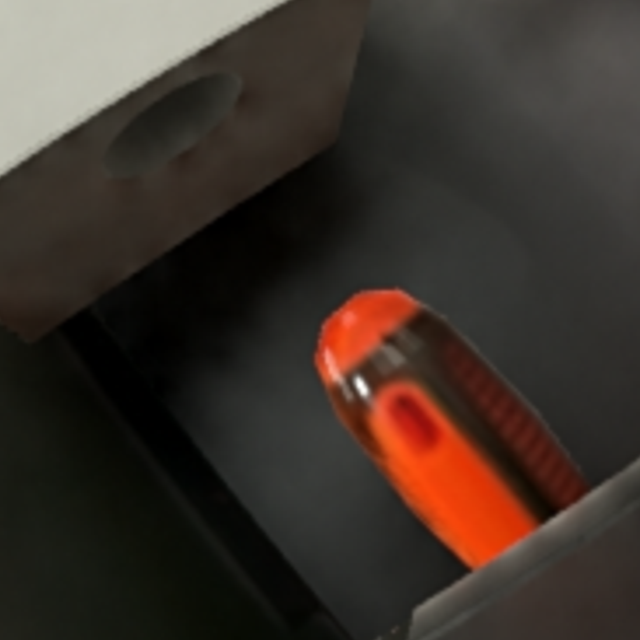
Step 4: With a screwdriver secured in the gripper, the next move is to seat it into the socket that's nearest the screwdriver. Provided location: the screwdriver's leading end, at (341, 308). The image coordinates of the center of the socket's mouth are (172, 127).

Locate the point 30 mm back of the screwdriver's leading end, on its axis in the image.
(502, 492)

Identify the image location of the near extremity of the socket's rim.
(153, 102)

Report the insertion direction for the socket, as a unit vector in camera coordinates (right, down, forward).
[-0.59, -0.81, 0.03]

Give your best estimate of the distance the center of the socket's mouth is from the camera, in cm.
11.9 cm

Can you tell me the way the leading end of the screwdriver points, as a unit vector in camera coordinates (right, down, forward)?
[-0.65, -0.76, -0.09]

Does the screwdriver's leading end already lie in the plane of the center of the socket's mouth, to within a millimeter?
no

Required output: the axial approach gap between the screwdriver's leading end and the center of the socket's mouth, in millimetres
29.5 mm

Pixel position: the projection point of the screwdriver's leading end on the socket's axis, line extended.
(310, 325)

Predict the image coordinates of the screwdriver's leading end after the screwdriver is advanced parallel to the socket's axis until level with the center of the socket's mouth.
(207, 116)

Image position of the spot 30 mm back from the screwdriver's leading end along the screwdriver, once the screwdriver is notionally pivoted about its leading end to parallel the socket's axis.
(488, 510)

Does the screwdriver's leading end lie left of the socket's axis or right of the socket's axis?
right

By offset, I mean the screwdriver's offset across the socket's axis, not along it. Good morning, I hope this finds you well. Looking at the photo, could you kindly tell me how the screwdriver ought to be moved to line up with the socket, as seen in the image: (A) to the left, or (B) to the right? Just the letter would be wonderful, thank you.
A

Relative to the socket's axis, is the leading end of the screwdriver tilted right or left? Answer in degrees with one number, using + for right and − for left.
-5

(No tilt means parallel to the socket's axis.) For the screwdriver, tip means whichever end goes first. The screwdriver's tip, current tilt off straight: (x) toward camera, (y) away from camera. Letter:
x

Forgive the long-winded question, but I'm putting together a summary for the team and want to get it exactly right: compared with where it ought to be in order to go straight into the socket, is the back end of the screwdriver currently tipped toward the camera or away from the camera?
Away

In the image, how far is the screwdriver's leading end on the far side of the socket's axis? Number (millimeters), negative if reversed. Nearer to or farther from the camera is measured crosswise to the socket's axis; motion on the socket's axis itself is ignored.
4.0

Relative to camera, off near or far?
Far

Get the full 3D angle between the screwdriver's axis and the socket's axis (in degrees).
8°
